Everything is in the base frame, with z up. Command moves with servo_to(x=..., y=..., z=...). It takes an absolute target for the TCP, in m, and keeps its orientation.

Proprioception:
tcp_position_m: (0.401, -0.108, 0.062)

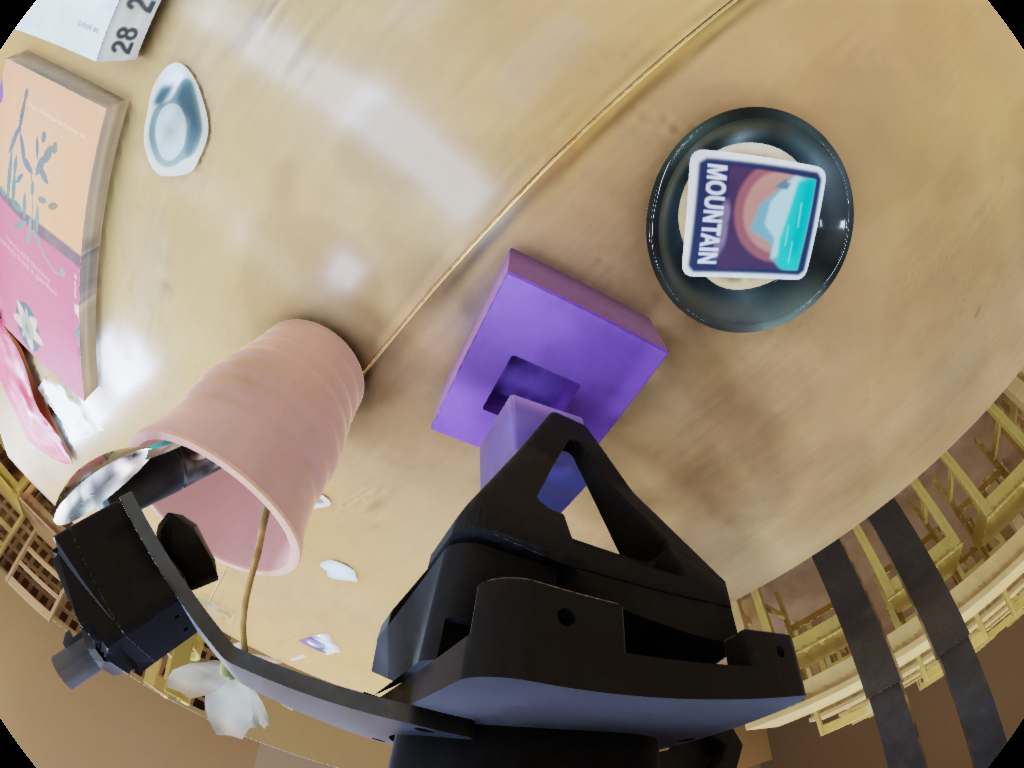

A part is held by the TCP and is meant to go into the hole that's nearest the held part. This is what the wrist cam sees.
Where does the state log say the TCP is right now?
(0.401, -0.108, 0.062)

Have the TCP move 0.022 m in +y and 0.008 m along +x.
servo_to(x=0.409, y=-0.086, z=0.062)

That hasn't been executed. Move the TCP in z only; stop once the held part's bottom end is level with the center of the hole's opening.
servo_to(x=0.401, y=-0.108, z=0.040)
